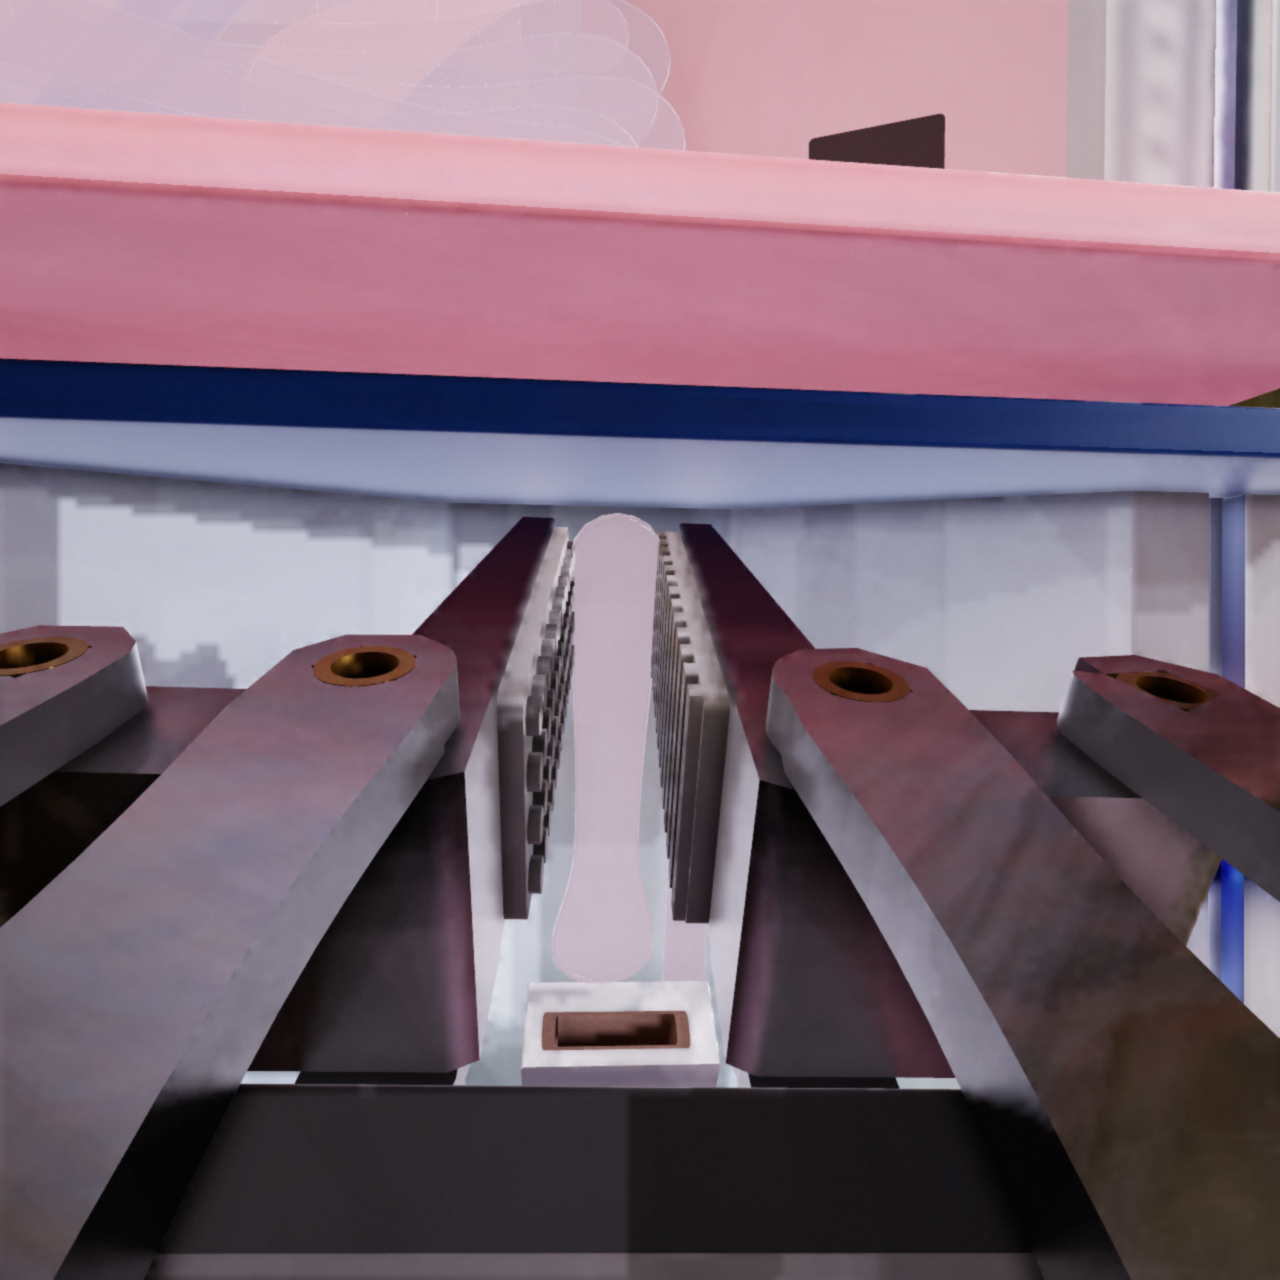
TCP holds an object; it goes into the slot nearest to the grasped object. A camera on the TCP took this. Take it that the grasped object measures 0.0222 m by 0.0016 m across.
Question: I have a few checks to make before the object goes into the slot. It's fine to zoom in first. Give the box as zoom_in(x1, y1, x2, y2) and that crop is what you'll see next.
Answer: zoom_in(450, 640, 860, 1050)
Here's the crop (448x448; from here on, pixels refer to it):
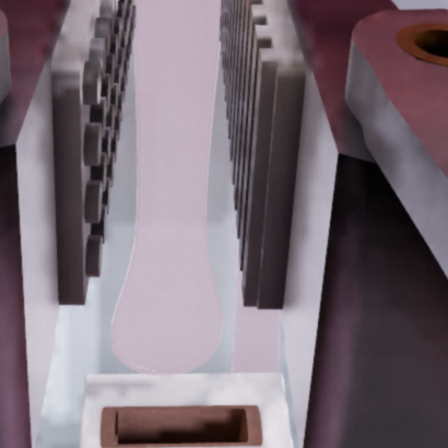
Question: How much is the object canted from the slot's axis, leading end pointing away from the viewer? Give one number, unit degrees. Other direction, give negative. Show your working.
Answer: If it were straight, the object would be seen about 33° from end-on
It's seen about 28° from end-on
Its tail end leans 33 - 28 = 5° toward the viewer, so its leading end points away from the viewer
=> 5
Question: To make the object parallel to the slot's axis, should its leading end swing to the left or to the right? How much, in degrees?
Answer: left, 1°
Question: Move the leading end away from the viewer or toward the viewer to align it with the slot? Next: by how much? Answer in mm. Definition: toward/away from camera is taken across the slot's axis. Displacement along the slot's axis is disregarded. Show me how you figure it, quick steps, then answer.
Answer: Leading end at [165, 373], slot at [181, 426]
Gap along the axis ≈ 7.1 mm
Pushed straight in, it lands at [164, 392]
Its miss has a component of 31.7 px away from the viewer
Scale that way ≈ 4.49 px/mm
Offset = 31.7 / 4.49 = 7.1 mm
=> toward, 7.1 mm
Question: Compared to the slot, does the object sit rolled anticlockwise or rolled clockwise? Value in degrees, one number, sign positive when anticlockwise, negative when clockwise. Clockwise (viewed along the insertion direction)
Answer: 2
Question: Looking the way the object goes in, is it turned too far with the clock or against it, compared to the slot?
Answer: Against it
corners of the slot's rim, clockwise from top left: [115, 410], [245, 408], [249, 442], [114, 444]
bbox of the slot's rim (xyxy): [114, 408, 249, 444]
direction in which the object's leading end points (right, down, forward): [-0.05, 0.79, 0.61]
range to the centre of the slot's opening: 19.4 cm
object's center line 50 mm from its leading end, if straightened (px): [177, 208]
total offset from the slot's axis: 8.3 mm
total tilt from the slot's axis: 5°
